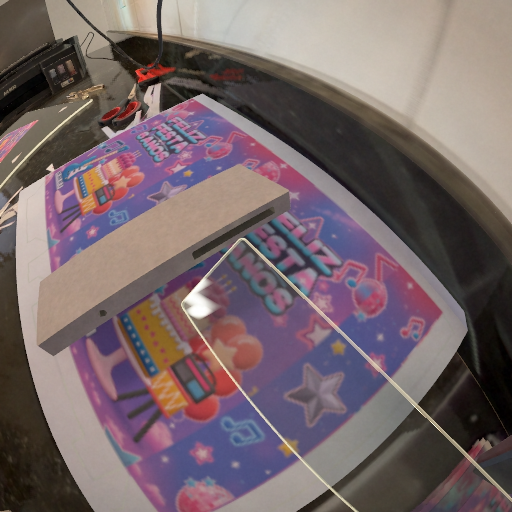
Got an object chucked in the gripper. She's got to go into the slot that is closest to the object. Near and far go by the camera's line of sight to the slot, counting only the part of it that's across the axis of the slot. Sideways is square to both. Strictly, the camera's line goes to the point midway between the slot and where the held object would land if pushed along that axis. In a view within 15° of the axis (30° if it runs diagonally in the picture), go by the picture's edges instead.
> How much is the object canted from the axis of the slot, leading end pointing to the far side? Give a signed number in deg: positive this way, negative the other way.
-8
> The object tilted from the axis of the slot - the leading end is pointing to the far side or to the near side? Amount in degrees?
8 degrees to the near side
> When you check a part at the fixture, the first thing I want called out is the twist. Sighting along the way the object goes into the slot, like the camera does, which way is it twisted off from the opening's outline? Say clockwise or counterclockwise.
counterclockwise
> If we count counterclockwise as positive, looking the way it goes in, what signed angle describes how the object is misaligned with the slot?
24°
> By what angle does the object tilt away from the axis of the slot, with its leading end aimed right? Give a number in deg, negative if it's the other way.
0
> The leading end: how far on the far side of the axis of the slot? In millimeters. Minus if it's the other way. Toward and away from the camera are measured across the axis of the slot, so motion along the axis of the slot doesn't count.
3.3
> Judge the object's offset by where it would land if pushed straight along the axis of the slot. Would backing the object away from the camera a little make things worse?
Yes
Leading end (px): (210, 271)
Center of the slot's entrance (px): (235, 231)
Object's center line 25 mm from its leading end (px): (251, 321)
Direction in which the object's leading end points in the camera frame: [-0.61, -0.60, 0.52]
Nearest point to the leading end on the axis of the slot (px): (240, 235)
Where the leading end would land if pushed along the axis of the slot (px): (206, 266)
